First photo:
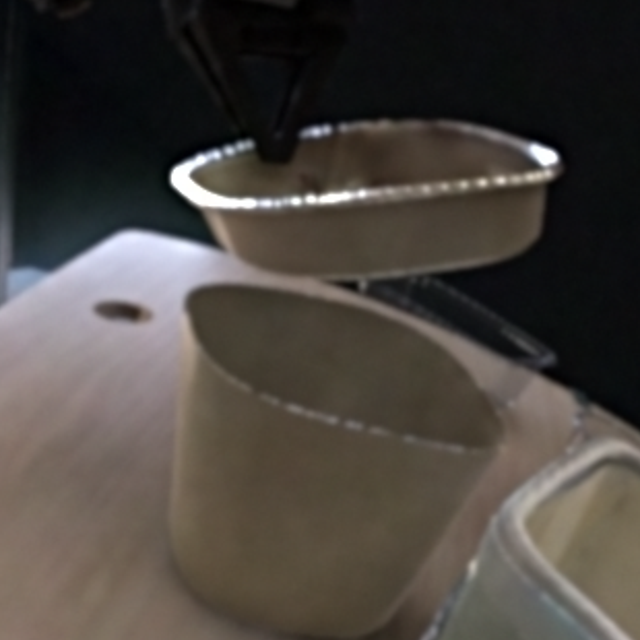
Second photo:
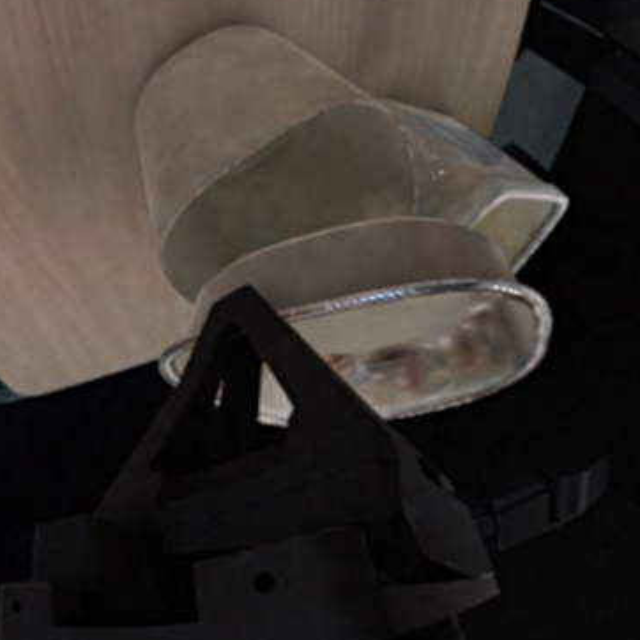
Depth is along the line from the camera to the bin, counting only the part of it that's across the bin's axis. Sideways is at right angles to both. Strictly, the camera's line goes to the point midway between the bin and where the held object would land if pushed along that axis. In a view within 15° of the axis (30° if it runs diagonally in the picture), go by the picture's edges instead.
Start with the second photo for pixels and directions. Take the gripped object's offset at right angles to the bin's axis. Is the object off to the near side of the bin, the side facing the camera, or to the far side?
near
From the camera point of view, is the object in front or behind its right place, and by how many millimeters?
In front, 13 mm
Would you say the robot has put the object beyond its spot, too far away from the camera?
No
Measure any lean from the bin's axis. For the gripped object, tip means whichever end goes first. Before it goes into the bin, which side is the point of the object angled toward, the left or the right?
It's angled toward the right.
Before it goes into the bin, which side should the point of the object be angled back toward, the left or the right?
It should be angled back toward the left.
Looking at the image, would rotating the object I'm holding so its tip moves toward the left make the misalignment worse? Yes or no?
No
